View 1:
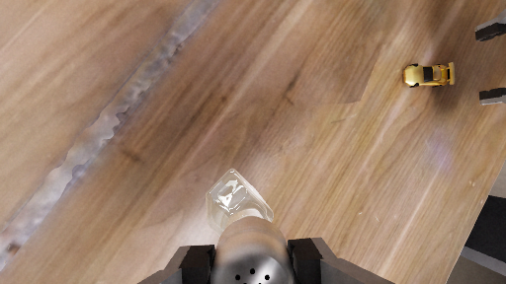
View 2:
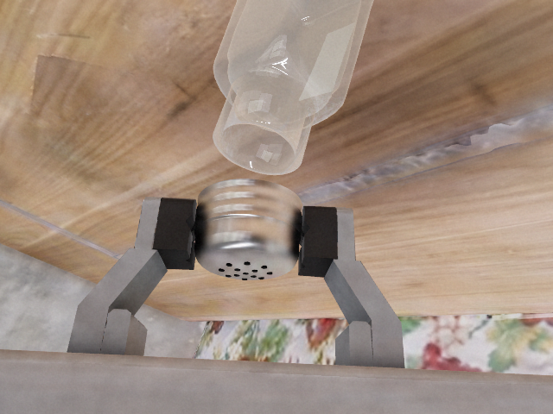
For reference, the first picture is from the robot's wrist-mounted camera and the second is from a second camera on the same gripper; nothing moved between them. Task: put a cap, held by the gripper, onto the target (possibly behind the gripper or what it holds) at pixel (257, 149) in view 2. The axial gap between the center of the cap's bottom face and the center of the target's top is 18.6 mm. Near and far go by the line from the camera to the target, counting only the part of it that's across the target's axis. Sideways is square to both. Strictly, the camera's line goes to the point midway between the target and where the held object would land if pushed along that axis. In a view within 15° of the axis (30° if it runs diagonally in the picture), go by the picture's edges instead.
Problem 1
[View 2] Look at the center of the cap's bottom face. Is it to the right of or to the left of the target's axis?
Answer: Right
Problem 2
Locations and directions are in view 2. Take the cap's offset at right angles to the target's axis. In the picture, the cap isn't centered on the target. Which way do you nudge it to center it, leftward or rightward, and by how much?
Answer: Leftward, 3.2 mm
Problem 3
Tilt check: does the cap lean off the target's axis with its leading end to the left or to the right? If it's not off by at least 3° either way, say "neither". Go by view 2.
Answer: Left
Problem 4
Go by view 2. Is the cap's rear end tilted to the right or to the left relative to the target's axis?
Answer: Right
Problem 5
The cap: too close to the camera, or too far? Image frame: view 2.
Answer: Too far
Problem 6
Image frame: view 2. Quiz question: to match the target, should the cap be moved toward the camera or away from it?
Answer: Toward it
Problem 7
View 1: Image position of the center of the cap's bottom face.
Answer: x=252, y=252
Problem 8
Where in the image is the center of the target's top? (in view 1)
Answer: x=249, y=238
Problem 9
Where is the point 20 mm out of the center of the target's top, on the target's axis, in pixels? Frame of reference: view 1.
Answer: x=259, y=261
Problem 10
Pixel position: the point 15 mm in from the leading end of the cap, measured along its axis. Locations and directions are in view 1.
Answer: x=252, y=276
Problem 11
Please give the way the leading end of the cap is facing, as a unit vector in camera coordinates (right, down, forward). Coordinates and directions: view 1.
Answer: [-0.01, -0.01, 1.00]
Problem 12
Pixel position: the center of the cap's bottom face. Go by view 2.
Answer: x=250, y=205
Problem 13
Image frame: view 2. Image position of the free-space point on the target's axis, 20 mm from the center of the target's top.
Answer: x=240, y=201
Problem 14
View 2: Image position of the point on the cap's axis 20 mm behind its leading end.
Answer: x=246, y=265
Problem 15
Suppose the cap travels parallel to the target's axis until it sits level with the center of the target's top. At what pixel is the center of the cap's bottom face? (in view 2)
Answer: x=265, y=157
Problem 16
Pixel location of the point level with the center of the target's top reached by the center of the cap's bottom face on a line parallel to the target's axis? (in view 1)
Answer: x=244, y=232
